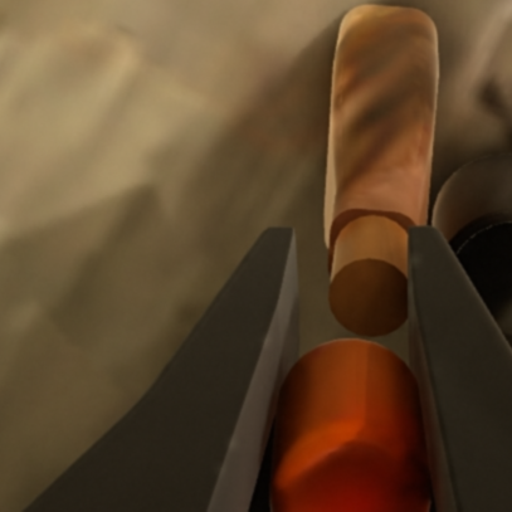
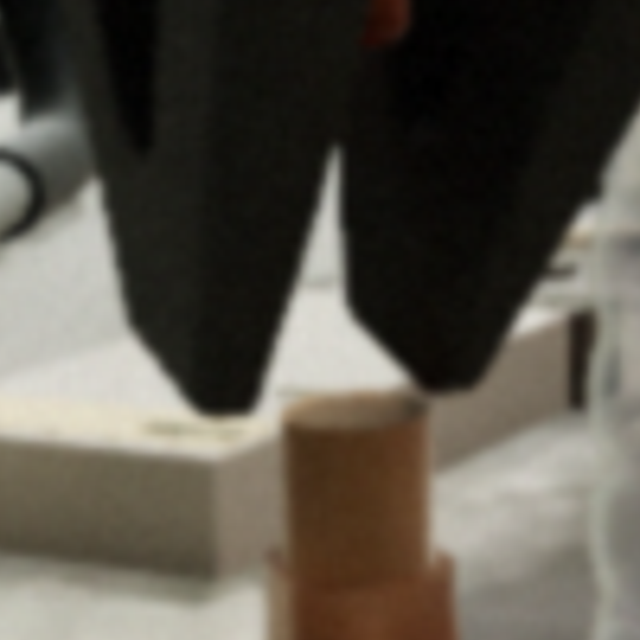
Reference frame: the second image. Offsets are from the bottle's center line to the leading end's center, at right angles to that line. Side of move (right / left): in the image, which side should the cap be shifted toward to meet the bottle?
Right
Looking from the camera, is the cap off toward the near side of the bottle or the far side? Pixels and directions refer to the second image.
Far side
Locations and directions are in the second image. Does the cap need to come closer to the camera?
Yes.
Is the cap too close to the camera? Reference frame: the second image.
No.
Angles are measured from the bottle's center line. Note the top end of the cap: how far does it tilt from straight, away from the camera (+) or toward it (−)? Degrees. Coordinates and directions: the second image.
8°
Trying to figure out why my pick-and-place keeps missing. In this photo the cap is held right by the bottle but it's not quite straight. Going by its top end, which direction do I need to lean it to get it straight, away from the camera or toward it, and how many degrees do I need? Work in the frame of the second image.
Toward the camera, 8°
